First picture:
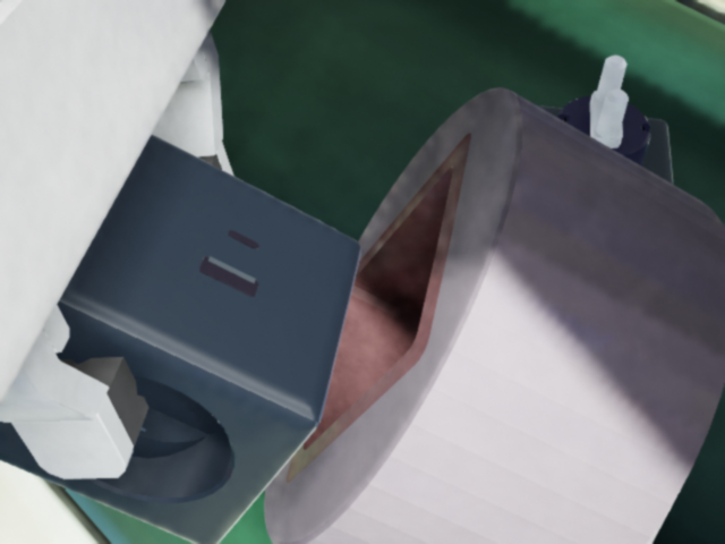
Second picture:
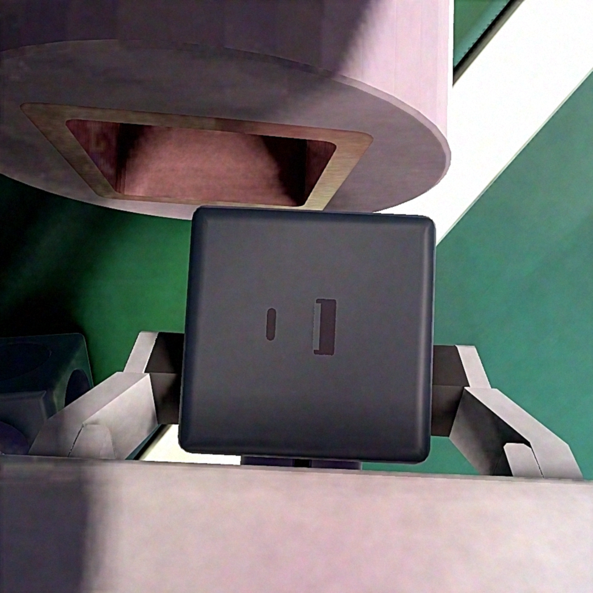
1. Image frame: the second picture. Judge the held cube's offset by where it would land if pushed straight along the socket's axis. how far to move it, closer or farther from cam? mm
closer, 9.0 mm

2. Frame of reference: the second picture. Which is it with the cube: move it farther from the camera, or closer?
Move it closer to the camera, 9.0 mm.

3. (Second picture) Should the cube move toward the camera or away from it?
toward

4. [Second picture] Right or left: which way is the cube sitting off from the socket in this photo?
right

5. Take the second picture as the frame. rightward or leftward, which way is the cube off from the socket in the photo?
rightward

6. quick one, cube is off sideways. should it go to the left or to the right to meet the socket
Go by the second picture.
to the left
